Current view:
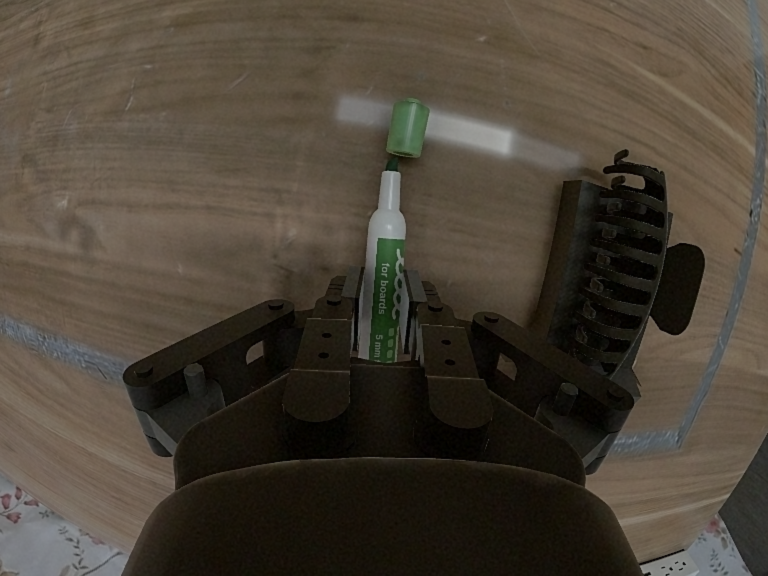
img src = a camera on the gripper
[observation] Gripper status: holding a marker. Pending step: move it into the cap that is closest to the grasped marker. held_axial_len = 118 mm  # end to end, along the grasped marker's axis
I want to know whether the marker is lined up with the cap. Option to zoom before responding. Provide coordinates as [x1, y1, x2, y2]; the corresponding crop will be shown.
[310, 110, 440, 240]
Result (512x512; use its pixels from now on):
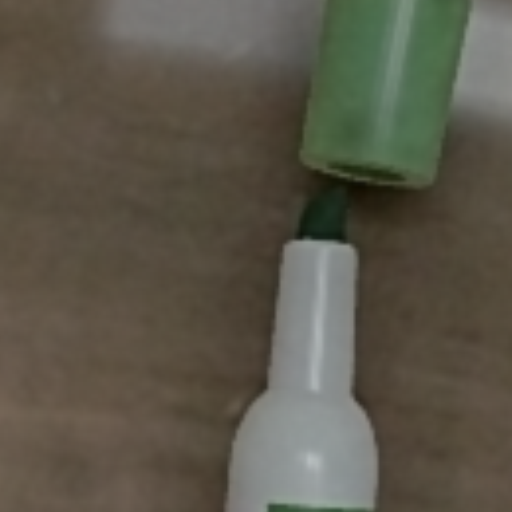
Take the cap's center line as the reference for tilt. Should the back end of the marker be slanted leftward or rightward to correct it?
It should be slanted leftward.
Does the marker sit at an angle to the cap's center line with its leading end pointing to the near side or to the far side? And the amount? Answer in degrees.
far side, 4°
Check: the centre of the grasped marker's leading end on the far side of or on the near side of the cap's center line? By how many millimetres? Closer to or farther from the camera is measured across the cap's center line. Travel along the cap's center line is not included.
Hard to tell from this view: somewhere between 17 mm to the near side and 4 mm to the near side. I'd look again from closer, or from another side.
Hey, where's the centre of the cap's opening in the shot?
(366, 172)
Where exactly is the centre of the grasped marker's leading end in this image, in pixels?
(332, 187)
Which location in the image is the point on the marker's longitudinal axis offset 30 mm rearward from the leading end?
(312, 457)
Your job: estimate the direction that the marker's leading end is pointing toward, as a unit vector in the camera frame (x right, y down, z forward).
[0.07, -0.98, -0.17]
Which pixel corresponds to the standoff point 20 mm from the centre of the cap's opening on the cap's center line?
(335, 338)
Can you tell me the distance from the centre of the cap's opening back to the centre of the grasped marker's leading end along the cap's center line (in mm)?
4 mm
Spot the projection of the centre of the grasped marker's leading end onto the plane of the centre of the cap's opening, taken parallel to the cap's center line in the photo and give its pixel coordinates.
(338, 154)
